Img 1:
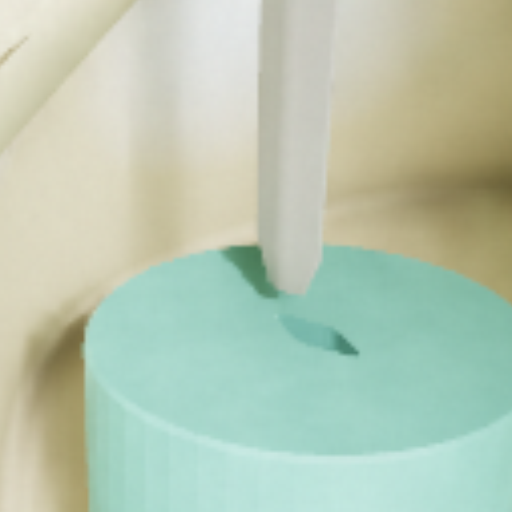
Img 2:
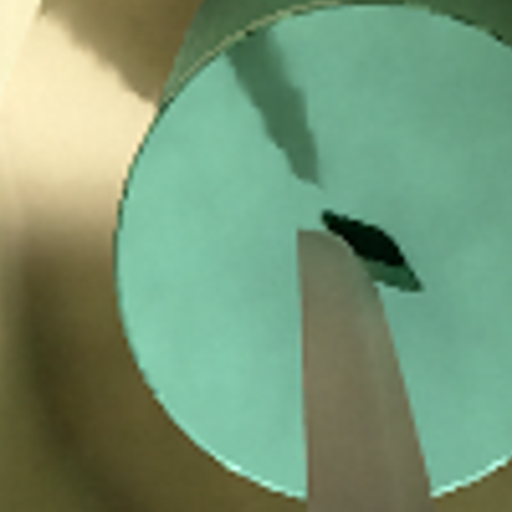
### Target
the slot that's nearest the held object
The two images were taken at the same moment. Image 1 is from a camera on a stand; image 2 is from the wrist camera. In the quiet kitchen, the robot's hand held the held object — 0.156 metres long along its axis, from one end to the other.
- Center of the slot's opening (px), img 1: (316, 334)
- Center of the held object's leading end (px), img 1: (285, 288)
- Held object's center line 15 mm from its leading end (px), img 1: (288, 153)
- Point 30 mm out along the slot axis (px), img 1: (336, 40)
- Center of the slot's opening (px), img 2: (370, 252)
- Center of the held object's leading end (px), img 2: (334, 245)
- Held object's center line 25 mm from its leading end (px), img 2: (344, 322)
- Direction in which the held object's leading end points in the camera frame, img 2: [-0.13, -0.13, 0.98]
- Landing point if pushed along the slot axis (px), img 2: (332, 241)
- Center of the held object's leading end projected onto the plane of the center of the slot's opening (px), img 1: (284, 326)
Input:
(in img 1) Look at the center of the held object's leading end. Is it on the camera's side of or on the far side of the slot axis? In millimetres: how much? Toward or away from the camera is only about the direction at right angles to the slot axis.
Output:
1.5 mm to the far side
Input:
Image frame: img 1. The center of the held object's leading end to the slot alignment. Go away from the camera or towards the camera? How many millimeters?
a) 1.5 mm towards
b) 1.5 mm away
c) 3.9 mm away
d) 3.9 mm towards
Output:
a
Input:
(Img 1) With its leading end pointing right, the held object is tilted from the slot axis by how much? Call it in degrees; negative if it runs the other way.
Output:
2
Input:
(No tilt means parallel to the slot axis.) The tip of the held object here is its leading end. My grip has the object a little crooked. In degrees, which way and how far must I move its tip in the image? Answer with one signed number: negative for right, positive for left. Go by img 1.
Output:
2°
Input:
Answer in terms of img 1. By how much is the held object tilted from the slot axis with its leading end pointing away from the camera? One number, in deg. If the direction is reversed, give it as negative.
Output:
8
